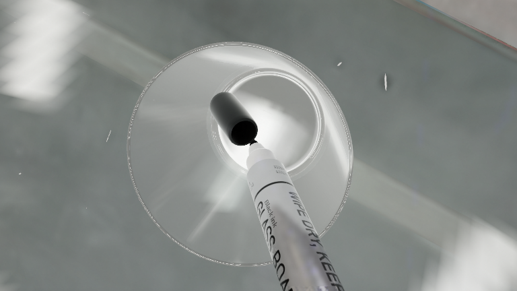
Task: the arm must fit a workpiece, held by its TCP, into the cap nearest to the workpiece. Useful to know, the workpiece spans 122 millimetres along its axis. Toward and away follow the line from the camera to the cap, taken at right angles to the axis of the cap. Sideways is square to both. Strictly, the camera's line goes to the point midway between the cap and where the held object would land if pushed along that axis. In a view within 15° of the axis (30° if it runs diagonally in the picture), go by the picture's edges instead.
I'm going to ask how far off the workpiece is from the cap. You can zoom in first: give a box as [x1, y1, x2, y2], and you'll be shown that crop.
[190, 80, 290, 180]
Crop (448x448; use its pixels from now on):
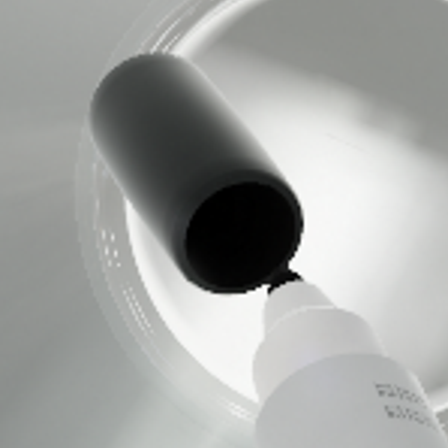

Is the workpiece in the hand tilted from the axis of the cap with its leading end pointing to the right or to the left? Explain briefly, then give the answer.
Leading end at (280, 271)
20 mm back along its center line: (329, 394)
If it were straight, that would be at (357, 374)
The difference has a component of 34.6 px to the left
At about 11.1 px/mm, that's 34.6 / 11.1 = 3.1 mm
Its rear end leans asin(3.1 / 20) = 9° that way, so its leading end points to the right
Final answer: right

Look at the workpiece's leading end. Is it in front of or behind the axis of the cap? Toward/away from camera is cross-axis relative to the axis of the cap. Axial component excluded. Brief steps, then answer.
Leading end at (280, 271), cap at (241, 236)
Gap along the axis ≈ 16.7 mm
Pushed straight in, it lands at (228, 202)
Its miss has a component of 34.9 px toward the viewer
Scale that way ≈ 7.51 px/mm
Offset = 34.9 / 7.51 = 4.6 mm
Final answer: in front

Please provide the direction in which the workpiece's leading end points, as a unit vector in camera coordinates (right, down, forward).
[-0.24, -0.56, 0.79]

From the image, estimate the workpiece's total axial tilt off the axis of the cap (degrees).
9 deg
